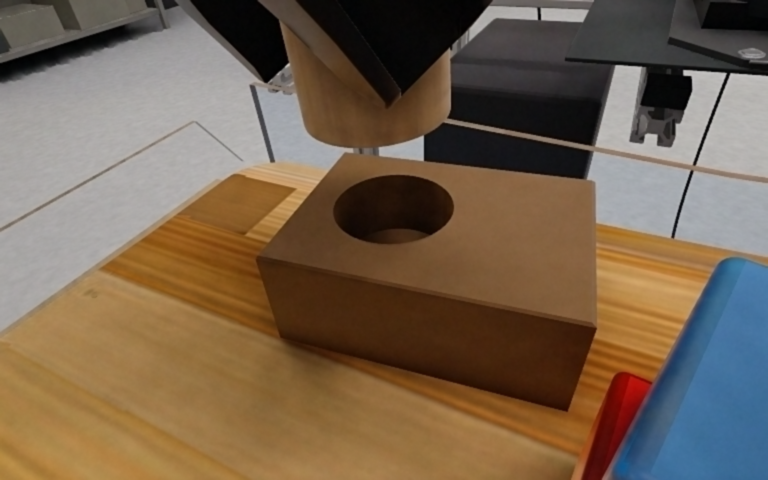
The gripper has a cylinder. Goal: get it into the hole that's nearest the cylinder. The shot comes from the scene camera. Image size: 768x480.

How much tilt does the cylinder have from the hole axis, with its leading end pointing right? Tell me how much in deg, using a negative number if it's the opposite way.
3
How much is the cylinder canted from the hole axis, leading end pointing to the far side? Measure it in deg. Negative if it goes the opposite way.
0
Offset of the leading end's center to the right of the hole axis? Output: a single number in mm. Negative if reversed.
-2.1
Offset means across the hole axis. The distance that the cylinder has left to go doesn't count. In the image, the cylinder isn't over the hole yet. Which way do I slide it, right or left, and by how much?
Right, 2.1 mm
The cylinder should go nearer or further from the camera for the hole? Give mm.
Further, 6.5 mm.
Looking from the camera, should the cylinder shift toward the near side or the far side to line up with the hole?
Far side
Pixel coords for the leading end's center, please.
(377, 114)
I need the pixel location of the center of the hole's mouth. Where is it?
(393, 205)
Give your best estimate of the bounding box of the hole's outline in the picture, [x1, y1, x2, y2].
[333, 174, 454, 244]
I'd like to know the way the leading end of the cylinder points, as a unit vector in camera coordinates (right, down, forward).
[0.11, 0.77, 0.63]
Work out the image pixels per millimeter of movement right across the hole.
4.2
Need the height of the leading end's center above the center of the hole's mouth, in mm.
26.1
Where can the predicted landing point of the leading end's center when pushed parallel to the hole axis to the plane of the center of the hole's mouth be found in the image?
(385, 222)
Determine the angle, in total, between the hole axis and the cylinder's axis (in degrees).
3
